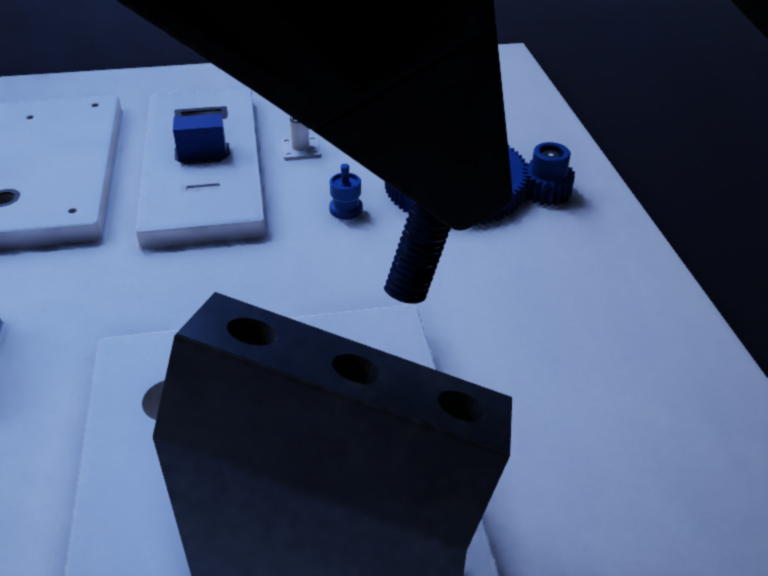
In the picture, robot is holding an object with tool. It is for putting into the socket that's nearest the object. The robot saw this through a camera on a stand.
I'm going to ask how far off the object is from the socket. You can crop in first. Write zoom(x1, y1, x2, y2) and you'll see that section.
zoom(230, 190, 550, 510)
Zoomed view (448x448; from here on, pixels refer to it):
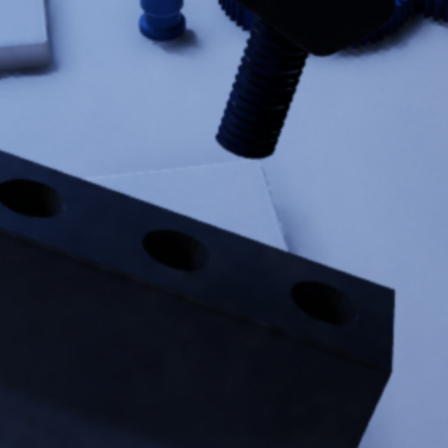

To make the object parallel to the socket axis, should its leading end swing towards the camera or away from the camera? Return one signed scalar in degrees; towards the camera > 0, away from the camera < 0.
3

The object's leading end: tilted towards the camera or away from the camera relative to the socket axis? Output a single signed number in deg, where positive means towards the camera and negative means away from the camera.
-3

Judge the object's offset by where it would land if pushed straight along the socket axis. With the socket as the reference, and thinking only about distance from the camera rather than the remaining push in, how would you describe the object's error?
Closer to the camera than the target

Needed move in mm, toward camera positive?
-1 mm

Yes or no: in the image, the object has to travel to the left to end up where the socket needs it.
Yes

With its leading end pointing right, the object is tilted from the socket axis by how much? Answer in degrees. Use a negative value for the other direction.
0

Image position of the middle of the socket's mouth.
(177, 249)

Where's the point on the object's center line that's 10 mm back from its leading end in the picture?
(267, 78)

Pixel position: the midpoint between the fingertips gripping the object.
(324, 8)

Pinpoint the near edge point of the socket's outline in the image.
(170, 267)

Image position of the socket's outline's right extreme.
(211, 261)

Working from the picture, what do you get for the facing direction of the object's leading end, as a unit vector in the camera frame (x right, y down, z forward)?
[-0.28, 0.85, 0.45]

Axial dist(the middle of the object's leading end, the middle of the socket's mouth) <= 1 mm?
no

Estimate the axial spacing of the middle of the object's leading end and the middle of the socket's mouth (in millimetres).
19

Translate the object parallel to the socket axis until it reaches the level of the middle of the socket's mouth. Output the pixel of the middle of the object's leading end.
(203, 263)

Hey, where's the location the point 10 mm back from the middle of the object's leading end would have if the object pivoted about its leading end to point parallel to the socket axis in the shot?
(268, 77)

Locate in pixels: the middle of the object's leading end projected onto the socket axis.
(217, 130)
